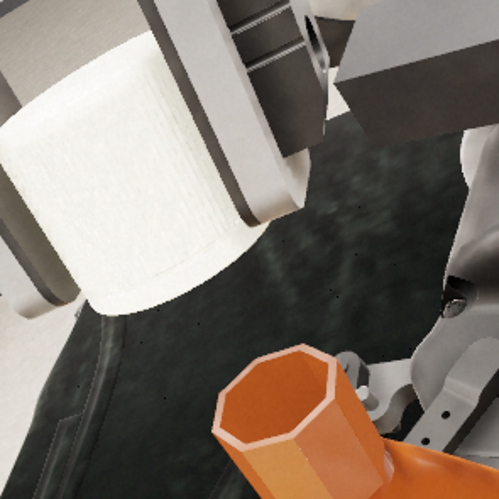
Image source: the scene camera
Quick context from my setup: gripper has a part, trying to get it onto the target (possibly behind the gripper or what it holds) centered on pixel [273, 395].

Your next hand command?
Swing the part's top 4° left and 7° to the near side, pivoting on its bottom. Then slide it straight on.
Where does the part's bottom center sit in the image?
(180, 253)
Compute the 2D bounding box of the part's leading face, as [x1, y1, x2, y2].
[91, 195, 274, 315]
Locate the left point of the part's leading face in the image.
(91, 305)
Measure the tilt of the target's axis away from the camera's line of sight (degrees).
53
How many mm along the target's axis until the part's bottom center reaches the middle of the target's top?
30.2 mm
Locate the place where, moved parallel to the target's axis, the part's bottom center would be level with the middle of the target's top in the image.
(272, 396)
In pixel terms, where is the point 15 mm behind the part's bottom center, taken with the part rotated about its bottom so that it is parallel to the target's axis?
(122, 163)
